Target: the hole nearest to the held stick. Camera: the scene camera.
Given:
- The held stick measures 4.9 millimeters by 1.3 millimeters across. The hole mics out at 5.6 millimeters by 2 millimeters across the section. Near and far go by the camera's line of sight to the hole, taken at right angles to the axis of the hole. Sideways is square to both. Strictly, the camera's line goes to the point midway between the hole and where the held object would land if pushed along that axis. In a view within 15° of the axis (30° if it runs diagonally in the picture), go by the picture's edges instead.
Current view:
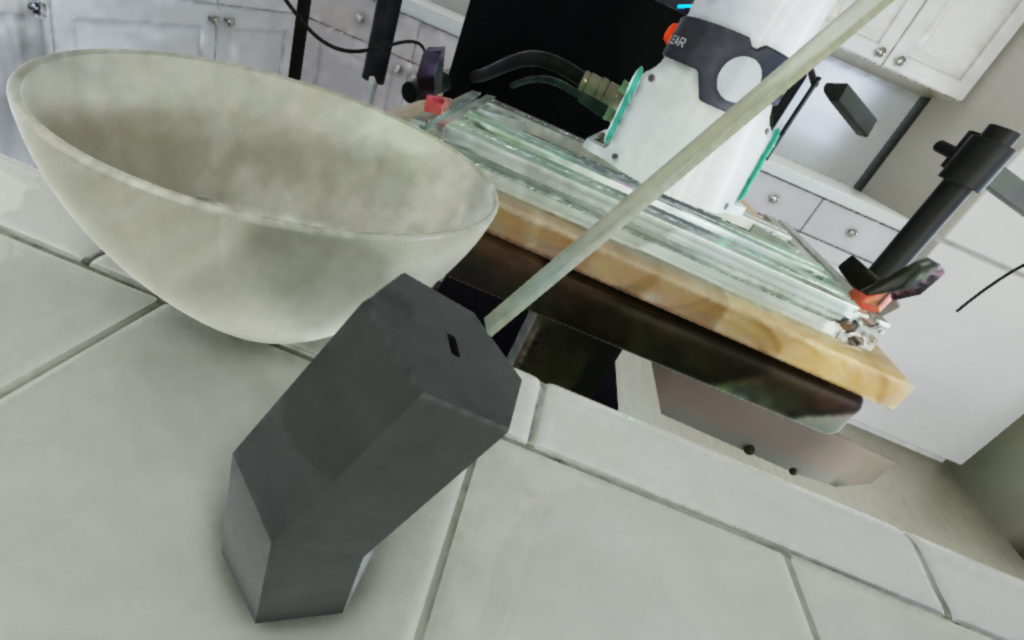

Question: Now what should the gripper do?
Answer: Tilt the held stick's rear end 4.3 deg up in the image and 4.1 deg toward the camera, pivoting on its leading end. Twist it 7.9 deg counterclockwise, as seen from its rear end. Move the held stick 0.2 cm up in the image and 0.1 cm toward the camera. Then guide it straight in.
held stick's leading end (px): x=487, y=327
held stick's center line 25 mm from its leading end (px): x=600, y=231
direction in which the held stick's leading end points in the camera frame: [-0.74, 0.62, 0.26]
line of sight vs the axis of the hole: 63.7 deg
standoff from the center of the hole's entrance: 0.7 cm
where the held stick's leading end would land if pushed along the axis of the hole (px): x=463, y=351
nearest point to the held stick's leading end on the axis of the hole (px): x=477, y=320
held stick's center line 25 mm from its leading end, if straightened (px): x=592, y=223
